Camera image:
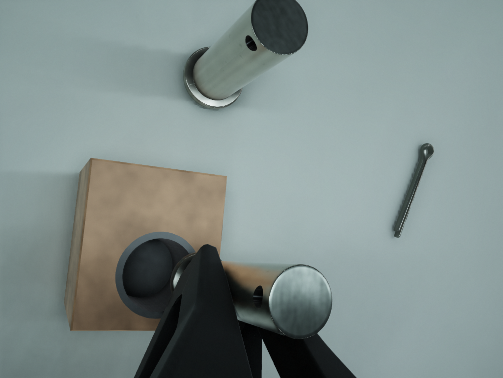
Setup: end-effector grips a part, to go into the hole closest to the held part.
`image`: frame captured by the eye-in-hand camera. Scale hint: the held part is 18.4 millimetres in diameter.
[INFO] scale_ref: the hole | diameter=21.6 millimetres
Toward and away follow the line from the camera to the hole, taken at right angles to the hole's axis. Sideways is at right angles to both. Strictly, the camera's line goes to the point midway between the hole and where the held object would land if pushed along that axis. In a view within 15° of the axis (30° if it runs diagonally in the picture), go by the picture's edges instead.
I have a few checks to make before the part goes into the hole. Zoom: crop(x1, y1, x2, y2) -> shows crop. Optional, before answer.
crop(50, 108, 320, 378)
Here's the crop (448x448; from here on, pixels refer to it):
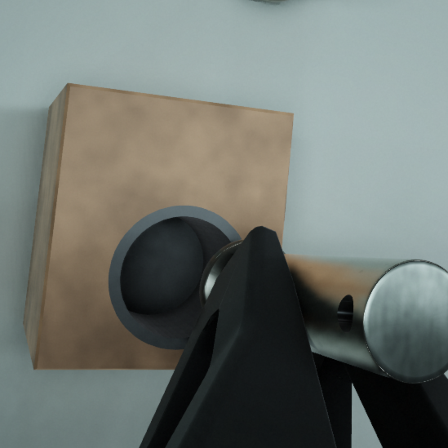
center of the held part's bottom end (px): [247, 289]
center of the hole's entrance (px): [181, 277]
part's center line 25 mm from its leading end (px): [296, 298]
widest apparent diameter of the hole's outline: 125 px
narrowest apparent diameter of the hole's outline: 117 px
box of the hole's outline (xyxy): [120, 216, 240, 338]
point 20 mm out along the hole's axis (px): [210, 290]
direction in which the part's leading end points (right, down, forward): [-0.40, 0.12, 0.91]

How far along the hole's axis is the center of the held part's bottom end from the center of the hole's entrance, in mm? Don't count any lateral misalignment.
Unclear when looking along the axis: about 0 to 11 mm. A side view would settle it.
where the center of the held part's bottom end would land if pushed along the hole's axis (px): [245, 288]
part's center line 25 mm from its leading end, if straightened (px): [296, 309]

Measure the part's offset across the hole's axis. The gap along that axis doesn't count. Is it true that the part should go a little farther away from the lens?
No

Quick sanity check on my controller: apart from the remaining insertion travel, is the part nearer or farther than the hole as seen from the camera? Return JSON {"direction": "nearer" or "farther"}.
{"direction": "farther"}
